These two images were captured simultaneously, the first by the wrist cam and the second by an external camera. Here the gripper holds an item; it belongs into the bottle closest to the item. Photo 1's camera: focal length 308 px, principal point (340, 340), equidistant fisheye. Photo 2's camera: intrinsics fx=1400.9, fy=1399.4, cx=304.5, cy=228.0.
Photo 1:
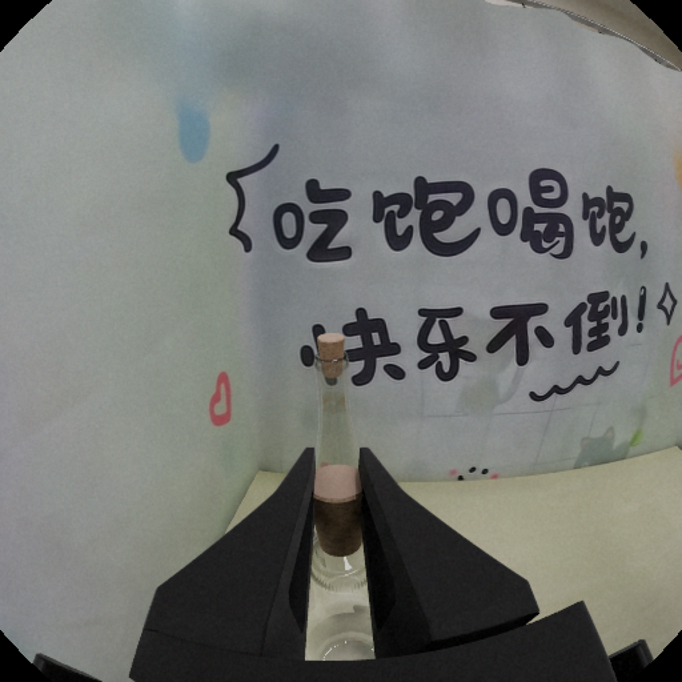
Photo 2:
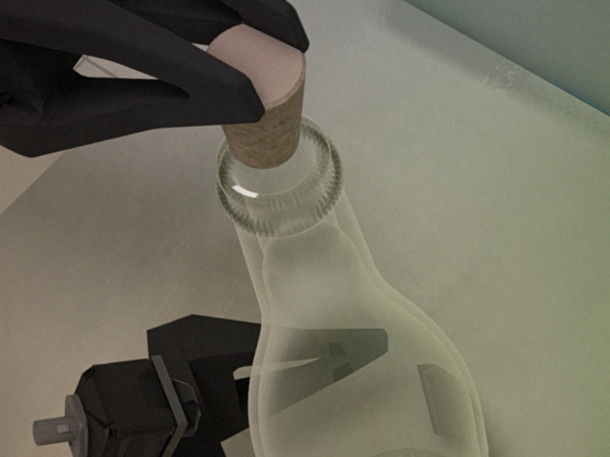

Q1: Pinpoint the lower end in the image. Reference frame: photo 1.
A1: (340, 543)

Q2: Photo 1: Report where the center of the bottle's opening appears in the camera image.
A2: (341, 549)

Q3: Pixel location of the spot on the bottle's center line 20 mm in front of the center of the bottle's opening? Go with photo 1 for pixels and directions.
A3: (338, 523)

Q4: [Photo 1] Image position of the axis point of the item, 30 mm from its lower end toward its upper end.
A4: (337, 488)

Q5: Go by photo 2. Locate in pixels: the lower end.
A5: (264, 140)

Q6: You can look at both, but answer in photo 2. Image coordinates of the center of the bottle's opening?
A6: (270, 154)

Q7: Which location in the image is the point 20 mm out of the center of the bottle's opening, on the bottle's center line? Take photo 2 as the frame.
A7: (253, 105)

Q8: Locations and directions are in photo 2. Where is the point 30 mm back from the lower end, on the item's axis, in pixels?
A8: (254, 72)

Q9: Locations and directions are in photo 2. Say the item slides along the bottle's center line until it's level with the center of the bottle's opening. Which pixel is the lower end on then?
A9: (269, 153)

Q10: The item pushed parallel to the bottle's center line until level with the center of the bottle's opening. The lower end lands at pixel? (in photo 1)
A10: (341, 550)

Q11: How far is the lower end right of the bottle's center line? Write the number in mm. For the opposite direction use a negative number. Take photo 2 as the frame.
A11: 0

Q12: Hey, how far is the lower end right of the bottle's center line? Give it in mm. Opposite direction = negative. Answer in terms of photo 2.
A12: 0

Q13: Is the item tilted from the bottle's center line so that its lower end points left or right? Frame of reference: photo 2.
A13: left

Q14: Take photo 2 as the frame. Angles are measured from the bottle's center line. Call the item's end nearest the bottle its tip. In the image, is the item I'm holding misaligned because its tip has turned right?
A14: No

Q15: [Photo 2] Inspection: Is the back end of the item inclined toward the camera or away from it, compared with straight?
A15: The back end is inclined 7° toward the camera.

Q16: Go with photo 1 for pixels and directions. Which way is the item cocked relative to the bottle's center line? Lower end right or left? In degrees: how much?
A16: left, 1°

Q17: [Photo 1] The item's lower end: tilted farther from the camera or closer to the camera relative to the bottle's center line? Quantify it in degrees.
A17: closer, 9°

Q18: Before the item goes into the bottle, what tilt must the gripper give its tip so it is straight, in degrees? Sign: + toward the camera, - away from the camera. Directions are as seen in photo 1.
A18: -9°
